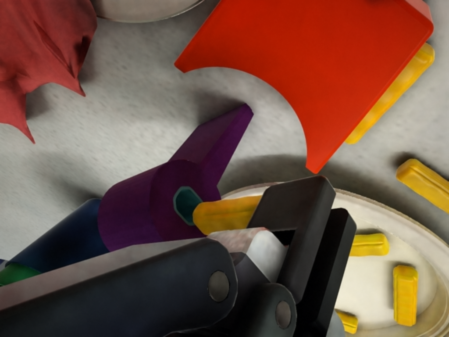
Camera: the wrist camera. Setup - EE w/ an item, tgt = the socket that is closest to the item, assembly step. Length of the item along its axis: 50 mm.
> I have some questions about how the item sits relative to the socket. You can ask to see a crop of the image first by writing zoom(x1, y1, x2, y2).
zoom(170, 170, 290, 290)
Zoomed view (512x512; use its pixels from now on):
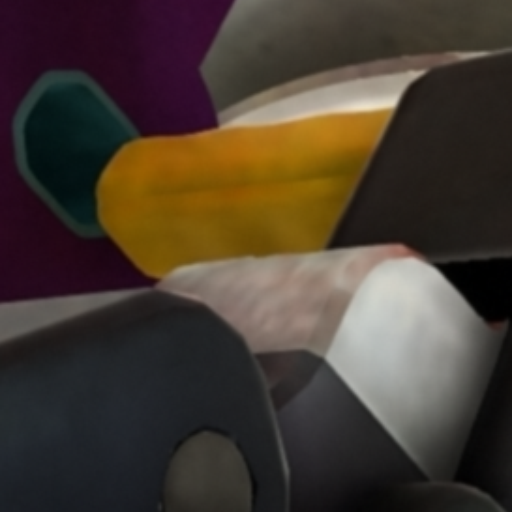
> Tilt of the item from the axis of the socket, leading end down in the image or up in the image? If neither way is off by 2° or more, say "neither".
Up
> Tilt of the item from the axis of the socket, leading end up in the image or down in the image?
Up
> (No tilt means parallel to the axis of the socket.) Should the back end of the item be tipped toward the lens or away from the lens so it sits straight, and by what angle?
Away from the lens, 3.2°
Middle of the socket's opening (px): [82, 153]
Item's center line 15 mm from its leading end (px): [252, 198]
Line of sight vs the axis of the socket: 42.2°
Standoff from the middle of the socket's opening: 5.9 mm
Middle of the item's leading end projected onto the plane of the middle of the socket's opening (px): [94, 220]
